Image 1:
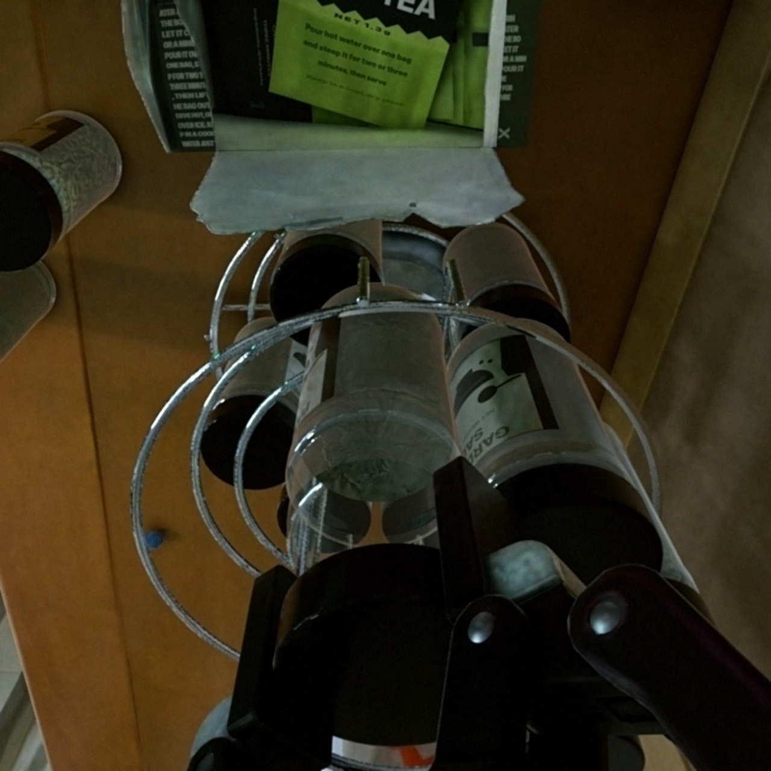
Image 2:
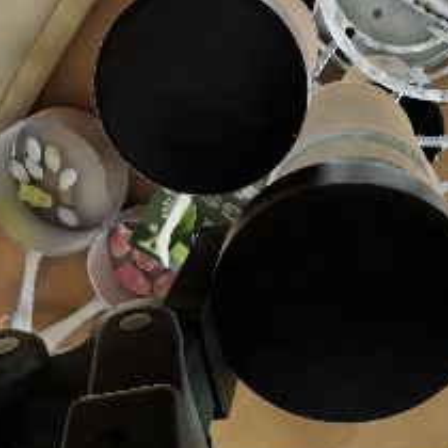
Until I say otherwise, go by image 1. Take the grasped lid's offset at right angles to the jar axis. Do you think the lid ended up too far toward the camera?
No
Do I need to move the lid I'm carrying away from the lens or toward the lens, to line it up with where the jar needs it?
I need to move it toward the lens.
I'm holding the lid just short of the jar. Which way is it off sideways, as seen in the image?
Right.
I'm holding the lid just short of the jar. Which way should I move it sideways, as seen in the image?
Left.
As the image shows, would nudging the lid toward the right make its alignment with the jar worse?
Yes
